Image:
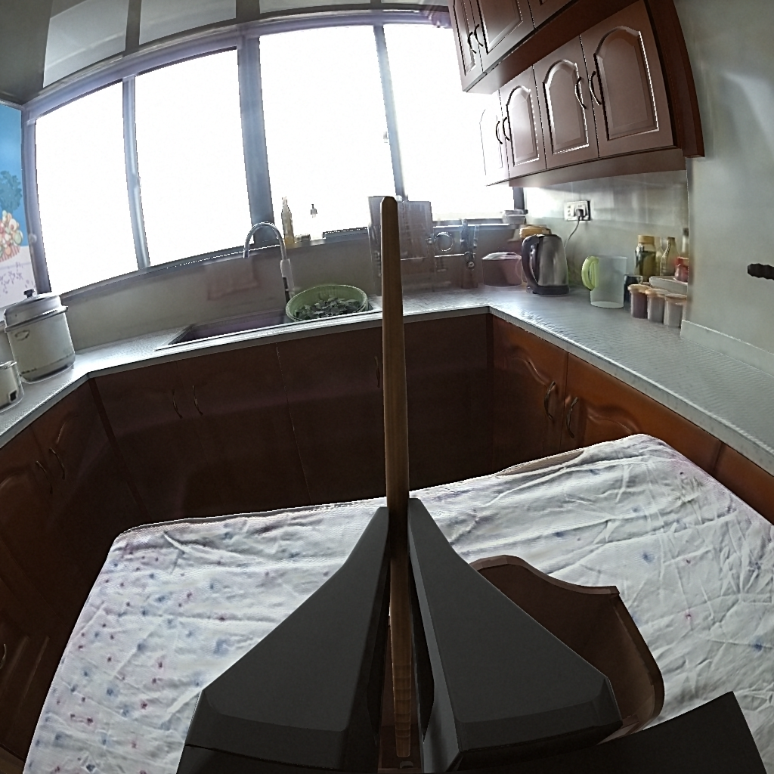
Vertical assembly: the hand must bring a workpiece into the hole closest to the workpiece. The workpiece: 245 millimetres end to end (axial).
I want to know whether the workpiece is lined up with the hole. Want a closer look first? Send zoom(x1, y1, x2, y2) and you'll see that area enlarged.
zoom(350, 674, 450, 774)
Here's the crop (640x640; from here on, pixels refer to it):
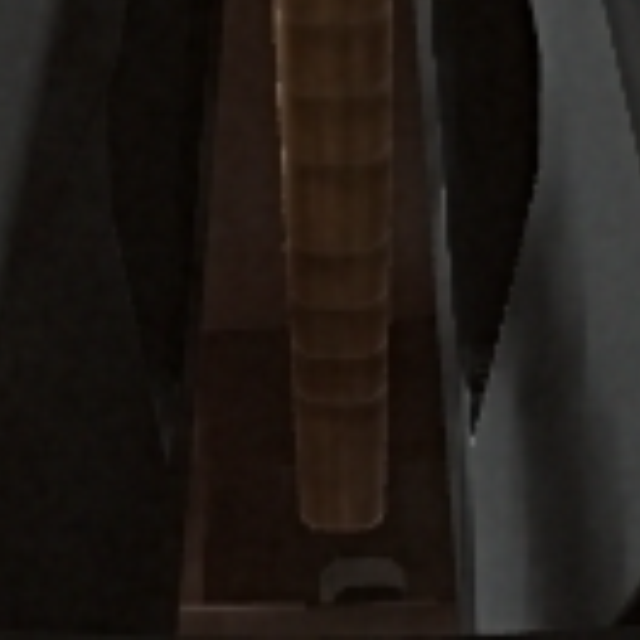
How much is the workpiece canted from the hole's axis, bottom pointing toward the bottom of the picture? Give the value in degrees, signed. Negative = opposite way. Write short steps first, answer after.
Bottom at [342, 498]
50 mm back along its center line: [336, 252]
If it were straight, that would be at [290, 335]
The difference has a component of 82.9 px toward the top of the picture
At about 12.21 px/mm, that's 82.9 / 12.21 = 6.8 mm
Its top leans asin(6.8 / 50) = 8° that way, so its bottom points toward the bottom of the picture
=> 8
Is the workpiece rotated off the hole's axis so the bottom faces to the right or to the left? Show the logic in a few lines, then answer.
Bottom at [342, 498]
50 mm back along its center line: [336, 252]
If it were straight, that would be at [290, 335]
The difference has a component of 47.6 px to the right
At about 14.59 px/mm, that's 47.6 / 14.59 = 3.3 mm
Its top leans asin(3.3 / 50) = 4° that way, so its bottom points to the left
=> Left
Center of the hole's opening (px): [362, 593]
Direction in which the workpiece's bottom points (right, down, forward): [0.03, 0.97, 0.25]
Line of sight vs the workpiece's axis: 22 deg
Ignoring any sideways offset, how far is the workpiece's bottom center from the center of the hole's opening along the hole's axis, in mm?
Unclear when looking along the axis: probably 10 to 38 mm. A look from the side would help.
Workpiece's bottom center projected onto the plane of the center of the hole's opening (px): [367, 578]
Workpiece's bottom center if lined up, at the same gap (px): [336, 515]
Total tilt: 9 deg
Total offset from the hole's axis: 1.7 mm
